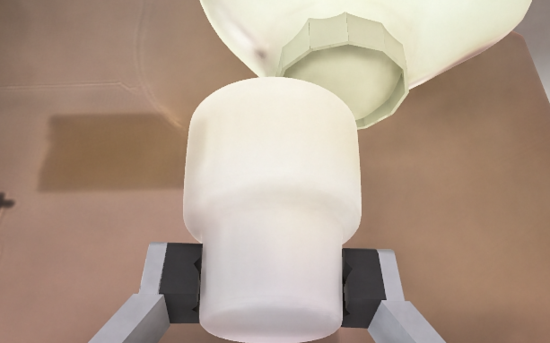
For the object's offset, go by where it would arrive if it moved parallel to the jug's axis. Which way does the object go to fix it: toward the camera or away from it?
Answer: Away from the camera, 5 mm.
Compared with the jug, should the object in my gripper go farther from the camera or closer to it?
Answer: It should go farther from the camera.
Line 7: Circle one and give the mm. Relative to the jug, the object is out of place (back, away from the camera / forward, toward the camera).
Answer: Forward, toward the camera, 5 mm
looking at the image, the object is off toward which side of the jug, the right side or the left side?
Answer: the left side
